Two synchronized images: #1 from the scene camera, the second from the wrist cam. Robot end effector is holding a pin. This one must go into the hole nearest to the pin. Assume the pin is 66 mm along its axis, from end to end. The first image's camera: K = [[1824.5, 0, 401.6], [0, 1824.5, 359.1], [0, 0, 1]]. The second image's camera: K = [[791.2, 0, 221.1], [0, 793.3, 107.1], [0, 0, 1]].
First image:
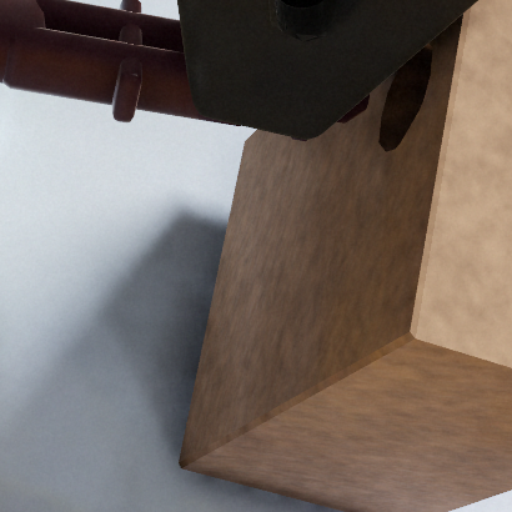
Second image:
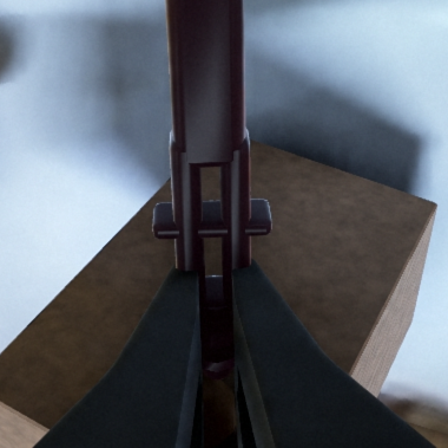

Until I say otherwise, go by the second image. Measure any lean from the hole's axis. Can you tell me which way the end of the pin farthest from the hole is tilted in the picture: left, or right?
Left
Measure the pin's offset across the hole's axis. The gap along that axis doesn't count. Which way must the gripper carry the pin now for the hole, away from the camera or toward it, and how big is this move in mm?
Toward the camera, 4 mm.
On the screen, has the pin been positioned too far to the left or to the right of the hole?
It has been positioned too far to the right.
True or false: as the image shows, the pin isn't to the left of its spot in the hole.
True
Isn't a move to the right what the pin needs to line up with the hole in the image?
No
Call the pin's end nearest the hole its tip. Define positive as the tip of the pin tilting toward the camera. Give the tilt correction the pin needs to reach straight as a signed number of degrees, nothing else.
-10
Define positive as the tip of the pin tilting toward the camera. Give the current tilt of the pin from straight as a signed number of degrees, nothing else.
10
